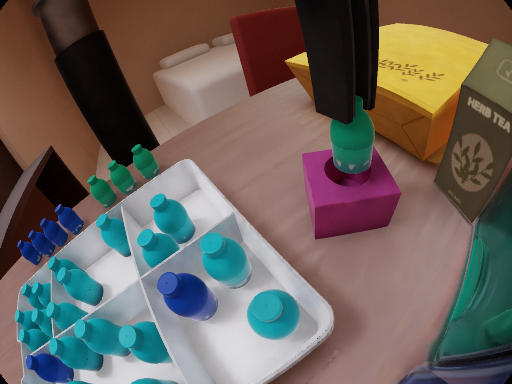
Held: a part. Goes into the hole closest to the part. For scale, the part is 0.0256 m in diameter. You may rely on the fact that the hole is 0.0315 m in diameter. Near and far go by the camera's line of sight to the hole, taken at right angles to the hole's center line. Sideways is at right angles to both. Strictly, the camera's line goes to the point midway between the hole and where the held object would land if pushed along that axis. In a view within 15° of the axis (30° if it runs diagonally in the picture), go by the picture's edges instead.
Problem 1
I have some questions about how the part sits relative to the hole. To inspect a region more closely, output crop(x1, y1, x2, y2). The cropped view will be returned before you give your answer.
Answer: crop(290, 90, 410, 210)
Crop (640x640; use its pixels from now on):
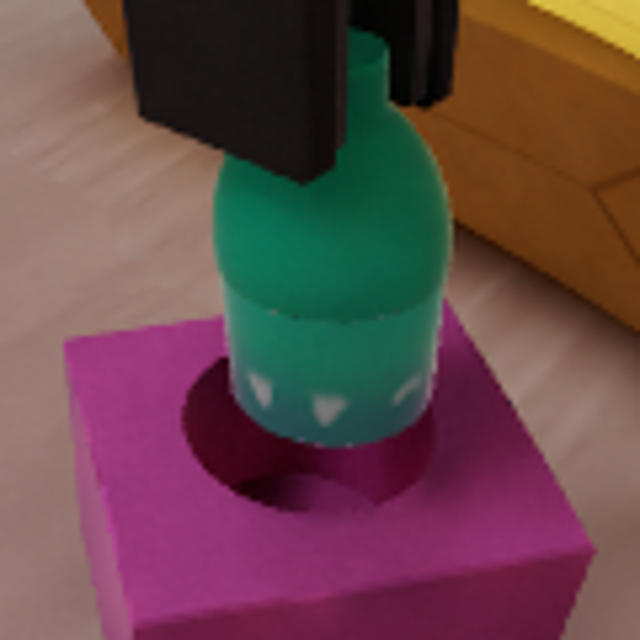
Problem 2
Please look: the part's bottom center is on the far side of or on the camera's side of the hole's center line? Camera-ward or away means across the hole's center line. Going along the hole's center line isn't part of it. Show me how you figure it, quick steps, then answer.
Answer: Bottom at (331, 384), hole at (309, 419)
Gap along the axis ≈ 7.8 mm
Pushed straight in, it lands at (326, 434)
Its miss has a component of 13.0 px towards the camera
Scale that way ≈ 5.58 px/mm
Offset = 13.0 / 5.58 = 2.3 mm
=> camera's side
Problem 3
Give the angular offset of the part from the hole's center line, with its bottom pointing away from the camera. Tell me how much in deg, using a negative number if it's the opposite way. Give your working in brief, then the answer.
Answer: Bottom at (331, 384)
20 mm back along its center line: (331, 232)
If it were straight, that would be at (343, 237)
The difference has a component of 4.3 px away from the camera
At about 5.14 px/mm, that's 4.3 / 5.14 = 0.8 mm
Its back end leans asin(0.8 / 20) = 2° that way, so its bottom points towards the camera
=> -2
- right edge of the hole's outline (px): (436, 435)
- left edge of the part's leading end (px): (231, 378)
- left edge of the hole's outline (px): (183, 405)
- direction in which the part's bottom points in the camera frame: [0.26, 0.71, 0.66]
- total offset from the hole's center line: 3.2 mm
